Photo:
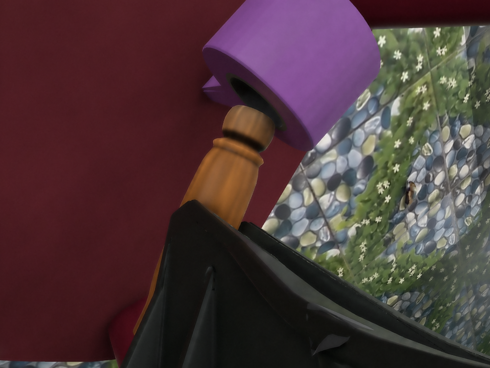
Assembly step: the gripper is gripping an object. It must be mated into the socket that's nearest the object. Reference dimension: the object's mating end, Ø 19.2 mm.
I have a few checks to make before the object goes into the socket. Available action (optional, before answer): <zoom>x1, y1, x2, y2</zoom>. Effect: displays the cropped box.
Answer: <zoom>190, 80, 360, 250</zoom>
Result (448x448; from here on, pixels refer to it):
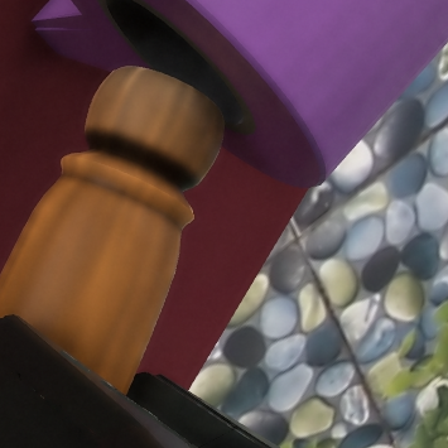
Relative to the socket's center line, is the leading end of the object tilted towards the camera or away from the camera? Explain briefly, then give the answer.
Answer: If it were straight, the object would be seen about 79° from end-on
It's seen about 73° from end-on
Its back end leans 79 - 73 = 6° towards the camera, so its leading end points away from the camera
=> Away
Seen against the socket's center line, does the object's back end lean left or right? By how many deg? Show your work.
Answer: Leading end at [171, 92]
30 mm back along its center line: [80, 295]
If it were straight, that would be at [21, 257]
The difference has a component of 67.0 px right
At about 7.55 px/mm, that's 67.0 / 7.55 = 8.9 mm
Its back end leans asin(8.9 / 30) = 17° that way, so its leading end points left
=> 17 degrees right
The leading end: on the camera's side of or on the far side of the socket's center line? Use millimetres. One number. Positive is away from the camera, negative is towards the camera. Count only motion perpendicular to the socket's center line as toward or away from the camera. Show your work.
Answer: Leading end at [171, 92], socket at [174, 61]
Gap along the axis ≈ 2.3 mm
Pushed straight in, it lands at [182, 79]
Its miss has a component of 7.9 px away from the camera
Scale that way ≈ 1.66 px/mm
Offset = 7.9 / 1.66 = 4.8 mm
=> 4.8
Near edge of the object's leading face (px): [183, 76]
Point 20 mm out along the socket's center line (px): [71, 175]
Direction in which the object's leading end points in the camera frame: [0.40, -0.91, 0.11]
